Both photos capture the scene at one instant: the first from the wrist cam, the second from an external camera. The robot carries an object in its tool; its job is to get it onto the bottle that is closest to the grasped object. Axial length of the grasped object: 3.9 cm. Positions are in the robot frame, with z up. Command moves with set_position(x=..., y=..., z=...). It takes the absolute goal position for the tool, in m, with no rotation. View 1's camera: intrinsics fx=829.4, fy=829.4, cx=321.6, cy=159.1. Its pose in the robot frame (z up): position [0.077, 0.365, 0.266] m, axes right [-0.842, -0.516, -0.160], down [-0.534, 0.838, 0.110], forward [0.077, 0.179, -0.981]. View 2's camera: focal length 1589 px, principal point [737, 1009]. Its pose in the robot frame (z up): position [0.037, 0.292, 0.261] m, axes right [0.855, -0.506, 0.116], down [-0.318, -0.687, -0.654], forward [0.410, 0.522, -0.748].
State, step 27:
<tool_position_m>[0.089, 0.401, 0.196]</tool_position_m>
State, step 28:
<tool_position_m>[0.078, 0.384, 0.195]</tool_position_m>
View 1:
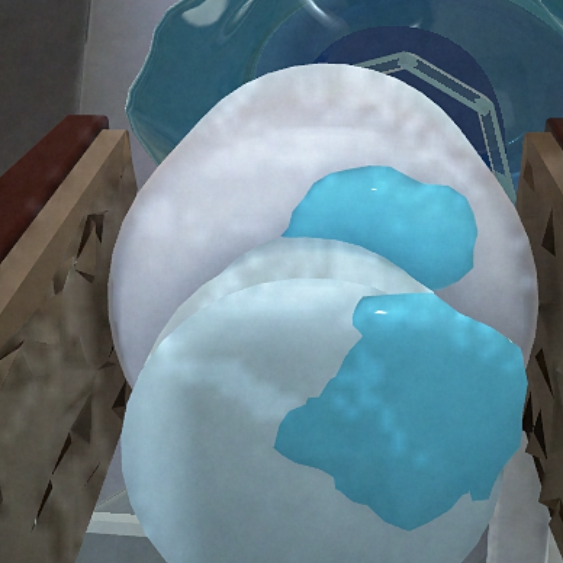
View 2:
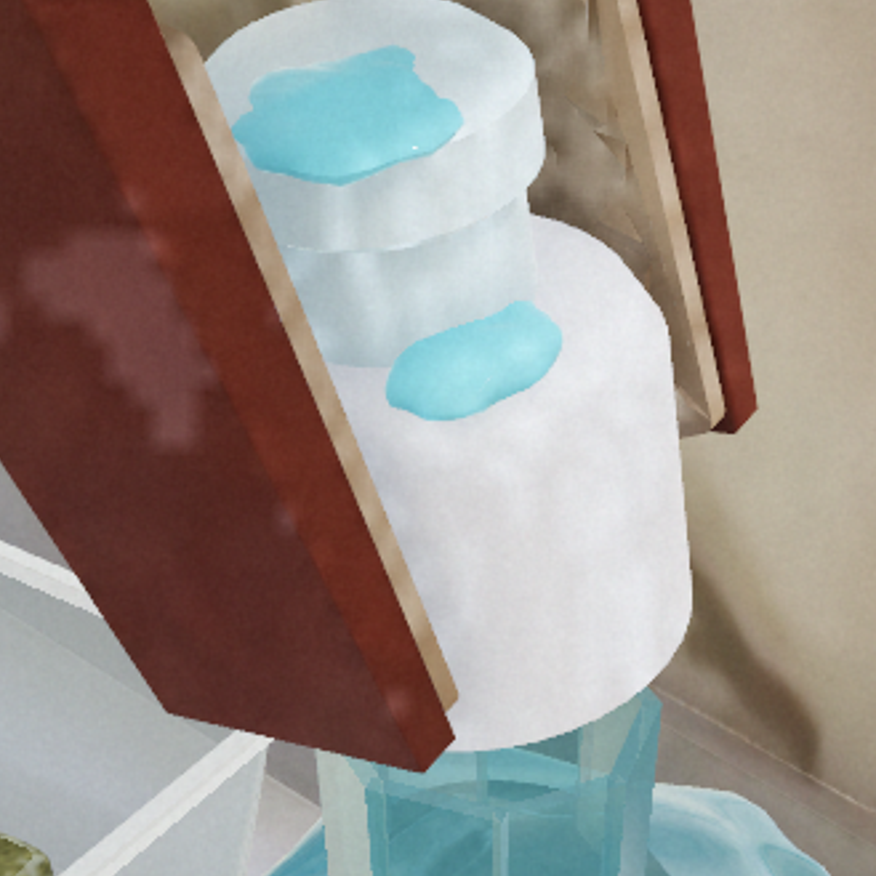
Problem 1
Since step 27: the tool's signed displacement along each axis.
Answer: [-0.011, -0.017, -0.001]
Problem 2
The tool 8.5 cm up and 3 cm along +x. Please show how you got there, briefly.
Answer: Now at [0.078, 0.384, 0.195]
Move by [0.030, 0.000, 0.085]
x: 0.078 + 0.030 = 0.108
y: 0.384 + 0.000 = 0.384
z: 0.195 + 0.085 = 0.280
So: set_position(x=0.108, y=0.384, z=0.280)
